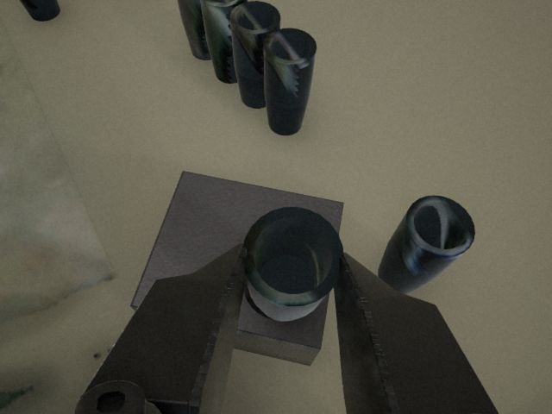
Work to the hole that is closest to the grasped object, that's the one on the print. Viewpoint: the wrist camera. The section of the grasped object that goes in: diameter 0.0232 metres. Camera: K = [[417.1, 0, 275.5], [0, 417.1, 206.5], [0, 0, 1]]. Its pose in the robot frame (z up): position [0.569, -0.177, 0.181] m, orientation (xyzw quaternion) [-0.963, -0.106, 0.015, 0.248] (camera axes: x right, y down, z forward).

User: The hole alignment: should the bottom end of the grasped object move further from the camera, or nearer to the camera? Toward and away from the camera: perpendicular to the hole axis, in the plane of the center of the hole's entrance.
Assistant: further
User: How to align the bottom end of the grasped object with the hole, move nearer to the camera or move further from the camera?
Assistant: further
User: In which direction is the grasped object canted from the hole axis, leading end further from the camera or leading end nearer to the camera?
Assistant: further
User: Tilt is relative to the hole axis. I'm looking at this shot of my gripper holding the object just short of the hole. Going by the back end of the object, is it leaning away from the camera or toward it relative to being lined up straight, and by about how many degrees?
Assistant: Toward the camera, 7°
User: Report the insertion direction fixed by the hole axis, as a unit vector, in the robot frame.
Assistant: [0.00, 0.00, -1.00]
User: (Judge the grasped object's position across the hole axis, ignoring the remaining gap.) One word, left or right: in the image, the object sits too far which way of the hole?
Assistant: right
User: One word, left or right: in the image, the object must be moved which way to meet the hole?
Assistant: left
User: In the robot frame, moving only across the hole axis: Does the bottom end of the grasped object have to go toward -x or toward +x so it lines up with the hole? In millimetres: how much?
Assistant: -x, 2.4 mm
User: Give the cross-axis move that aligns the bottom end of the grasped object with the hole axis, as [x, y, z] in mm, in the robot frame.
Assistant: [-2.4, 3.3, 0.0]
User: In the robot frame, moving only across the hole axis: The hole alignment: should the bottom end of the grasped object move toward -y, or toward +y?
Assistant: +y
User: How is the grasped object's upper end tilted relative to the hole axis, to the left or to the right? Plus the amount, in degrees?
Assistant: right, 1 deg
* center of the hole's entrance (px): (278, 284)
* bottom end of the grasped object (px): (283, 293)
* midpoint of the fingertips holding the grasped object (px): (291, 256)
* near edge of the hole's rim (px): (274, 319)
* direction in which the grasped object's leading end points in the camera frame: [-0.03, 0.37, 0.93]
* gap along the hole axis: 1.3 mm
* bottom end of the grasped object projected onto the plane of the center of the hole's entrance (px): (283, 294)
